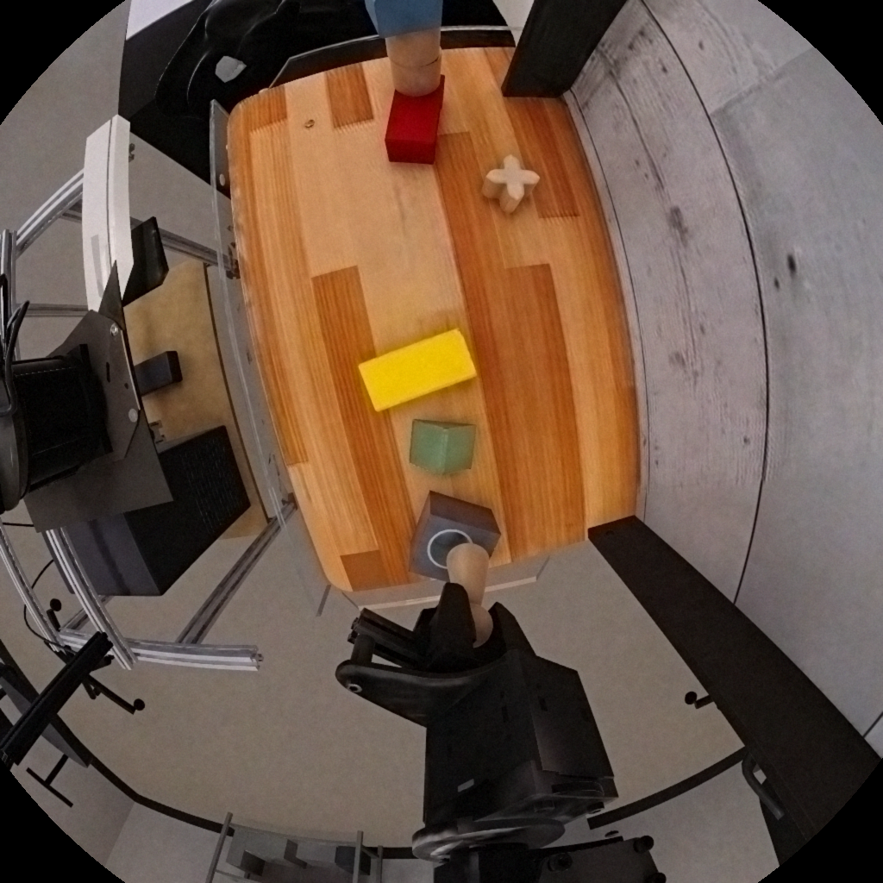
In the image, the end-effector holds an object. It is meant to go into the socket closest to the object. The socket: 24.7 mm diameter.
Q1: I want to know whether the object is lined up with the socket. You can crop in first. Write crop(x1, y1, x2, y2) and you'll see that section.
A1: crop(410, 500, 530, 620)
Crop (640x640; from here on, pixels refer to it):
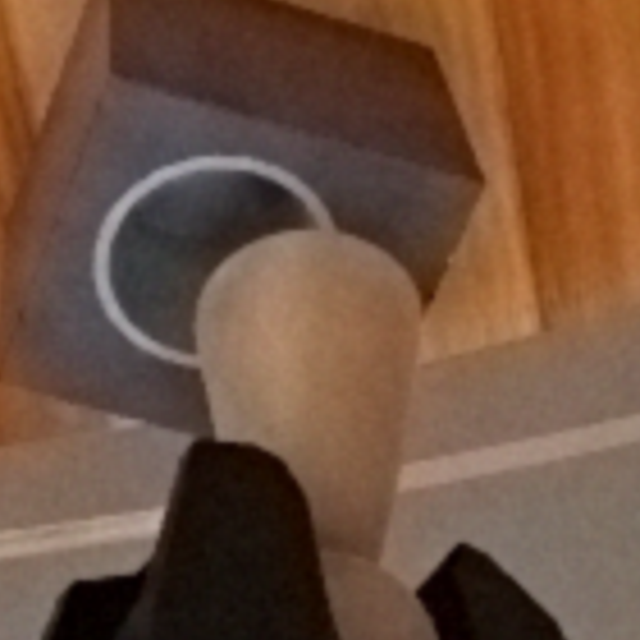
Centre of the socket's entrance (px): (217, 265)
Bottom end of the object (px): (308, 323)
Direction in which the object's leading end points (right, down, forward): [0.04, -0.30, 0.95]
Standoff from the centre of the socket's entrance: 1.82 cm
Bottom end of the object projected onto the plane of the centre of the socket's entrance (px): (292, 238)

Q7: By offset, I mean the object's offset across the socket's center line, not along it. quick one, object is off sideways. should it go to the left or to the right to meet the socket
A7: to the left

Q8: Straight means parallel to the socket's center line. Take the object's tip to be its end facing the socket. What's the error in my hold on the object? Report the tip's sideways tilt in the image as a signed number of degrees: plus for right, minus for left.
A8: 5°

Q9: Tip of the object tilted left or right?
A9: Right

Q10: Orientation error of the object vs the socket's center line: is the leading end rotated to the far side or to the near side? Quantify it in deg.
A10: 3° to the near side

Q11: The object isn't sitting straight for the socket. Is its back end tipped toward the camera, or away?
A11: Away
